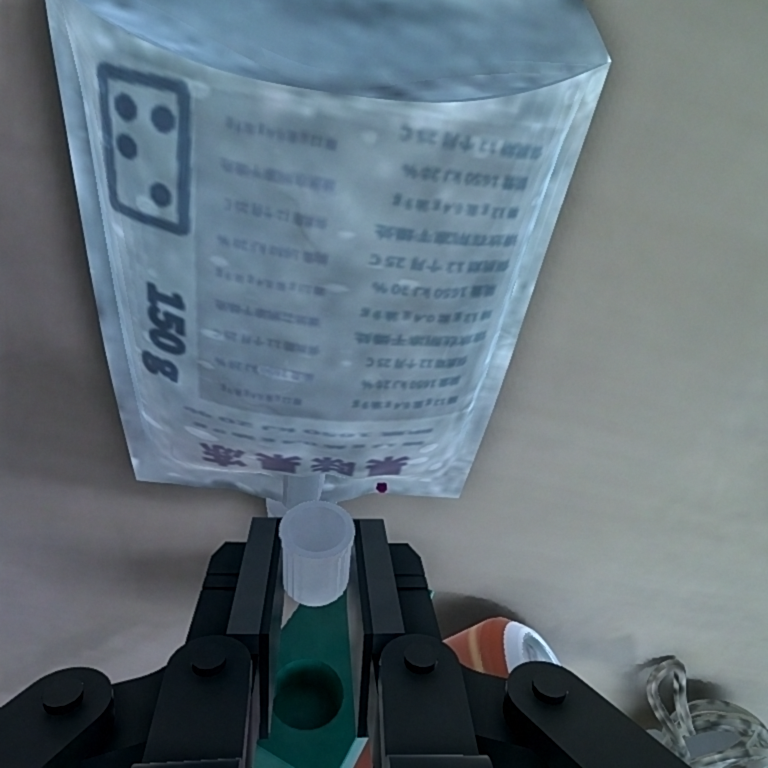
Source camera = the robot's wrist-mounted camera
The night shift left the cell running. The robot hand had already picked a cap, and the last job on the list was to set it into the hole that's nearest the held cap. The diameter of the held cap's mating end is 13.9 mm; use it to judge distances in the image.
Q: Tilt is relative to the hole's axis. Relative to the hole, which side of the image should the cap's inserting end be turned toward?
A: Left
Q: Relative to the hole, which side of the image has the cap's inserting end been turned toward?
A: Right
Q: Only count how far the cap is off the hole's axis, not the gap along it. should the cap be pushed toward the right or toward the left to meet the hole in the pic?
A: toward the right
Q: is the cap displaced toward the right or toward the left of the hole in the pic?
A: toward the left
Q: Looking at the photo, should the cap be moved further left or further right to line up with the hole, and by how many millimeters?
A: Further right, 1.6 mm
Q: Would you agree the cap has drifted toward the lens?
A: No
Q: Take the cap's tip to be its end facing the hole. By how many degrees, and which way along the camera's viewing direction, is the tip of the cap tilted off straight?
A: 2° away from the camera
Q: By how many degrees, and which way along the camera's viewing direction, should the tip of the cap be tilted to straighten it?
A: 2° toward the camera
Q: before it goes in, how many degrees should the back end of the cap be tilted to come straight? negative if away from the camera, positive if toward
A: -2°
